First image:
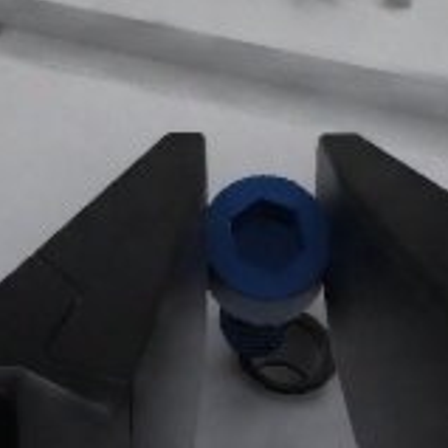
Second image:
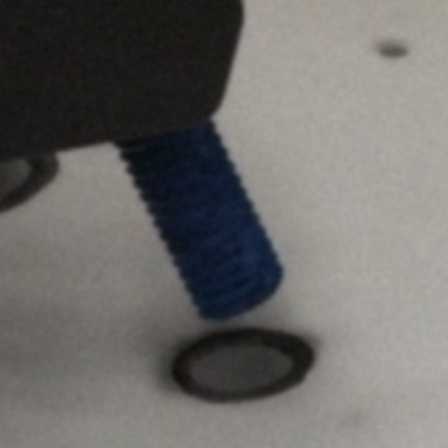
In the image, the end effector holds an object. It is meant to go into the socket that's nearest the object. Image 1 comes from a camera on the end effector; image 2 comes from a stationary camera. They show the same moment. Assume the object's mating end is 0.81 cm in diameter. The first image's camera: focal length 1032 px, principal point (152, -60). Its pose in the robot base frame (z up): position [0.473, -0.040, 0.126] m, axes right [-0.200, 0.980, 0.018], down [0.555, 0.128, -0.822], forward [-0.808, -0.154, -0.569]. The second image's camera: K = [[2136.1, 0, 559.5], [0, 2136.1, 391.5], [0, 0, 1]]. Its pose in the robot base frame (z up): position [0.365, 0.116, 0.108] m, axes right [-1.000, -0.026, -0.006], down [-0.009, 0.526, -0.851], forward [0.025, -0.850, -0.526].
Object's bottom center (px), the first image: (253, 322)
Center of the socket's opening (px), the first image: (285, 350)
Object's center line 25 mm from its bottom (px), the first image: (265, 245)
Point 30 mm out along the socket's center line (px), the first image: (311, 177)
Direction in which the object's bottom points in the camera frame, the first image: [0.03, 0.60, 0.80]
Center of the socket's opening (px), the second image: (241, 363)
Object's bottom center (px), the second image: (242, 293)
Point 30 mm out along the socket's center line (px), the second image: (208, 27)
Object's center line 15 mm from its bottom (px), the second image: (167, 140)
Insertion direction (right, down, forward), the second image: [0.01, 0.85, 0.53]
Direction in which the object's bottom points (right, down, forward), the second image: [0.33, 0.80, 0.50]
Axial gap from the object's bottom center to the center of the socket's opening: 4.4 mm
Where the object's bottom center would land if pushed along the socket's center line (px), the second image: (246, 338)
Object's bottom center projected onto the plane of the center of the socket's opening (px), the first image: (250, 344)
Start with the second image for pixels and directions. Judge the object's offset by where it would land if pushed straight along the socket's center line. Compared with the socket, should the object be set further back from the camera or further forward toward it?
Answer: Further forward
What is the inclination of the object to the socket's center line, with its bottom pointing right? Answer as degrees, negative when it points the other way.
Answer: 19
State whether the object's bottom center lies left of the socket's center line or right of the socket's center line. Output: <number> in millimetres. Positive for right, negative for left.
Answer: 0.7
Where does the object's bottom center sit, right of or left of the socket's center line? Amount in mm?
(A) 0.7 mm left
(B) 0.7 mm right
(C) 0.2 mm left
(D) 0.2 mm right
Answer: B
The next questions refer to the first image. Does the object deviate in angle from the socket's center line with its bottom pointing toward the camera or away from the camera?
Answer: Away
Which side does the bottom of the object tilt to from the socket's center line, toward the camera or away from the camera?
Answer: Away
